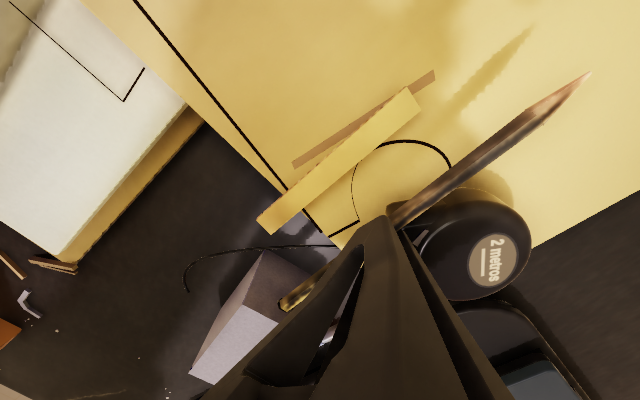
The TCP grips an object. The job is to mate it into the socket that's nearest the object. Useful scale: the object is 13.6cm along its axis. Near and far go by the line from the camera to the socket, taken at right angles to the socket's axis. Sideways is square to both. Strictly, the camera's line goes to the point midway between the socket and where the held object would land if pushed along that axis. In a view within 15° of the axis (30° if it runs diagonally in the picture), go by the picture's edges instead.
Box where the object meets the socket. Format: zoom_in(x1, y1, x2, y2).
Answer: zoom_in(230, 220, 330, 320)
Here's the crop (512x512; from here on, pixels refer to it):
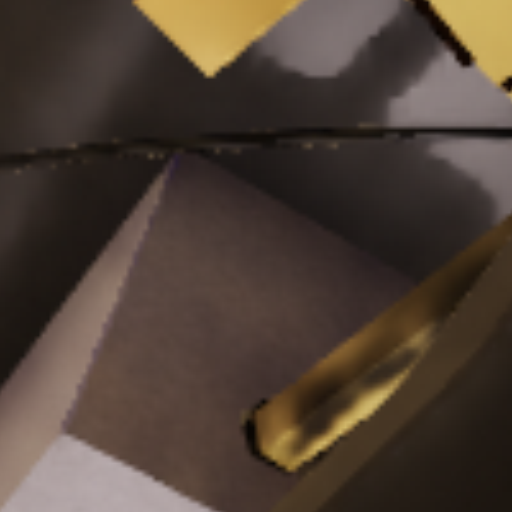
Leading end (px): [282, 433]
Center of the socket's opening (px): [275, 435]
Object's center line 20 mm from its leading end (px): [416, 333]
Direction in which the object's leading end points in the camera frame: [-0.65, 0.62, 0.44]
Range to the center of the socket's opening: 14.1 cm
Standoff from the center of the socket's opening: 1.6 mm
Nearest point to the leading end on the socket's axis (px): [284, 425]
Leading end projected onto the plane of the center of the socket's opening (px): [274, 444]
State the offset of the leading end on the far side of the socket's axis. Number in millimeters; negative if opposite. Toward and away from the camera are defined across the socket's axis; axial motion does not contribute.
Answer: -1.0
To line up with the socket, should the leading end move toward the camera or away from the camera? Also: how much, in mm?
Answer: Away, 1.0 mm
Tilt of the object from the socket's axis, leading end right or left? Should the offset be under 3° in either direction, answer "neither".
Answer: Left
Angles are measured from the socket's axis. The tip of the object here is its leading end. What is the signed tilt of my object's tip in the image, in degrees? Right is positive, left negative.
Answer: -8°
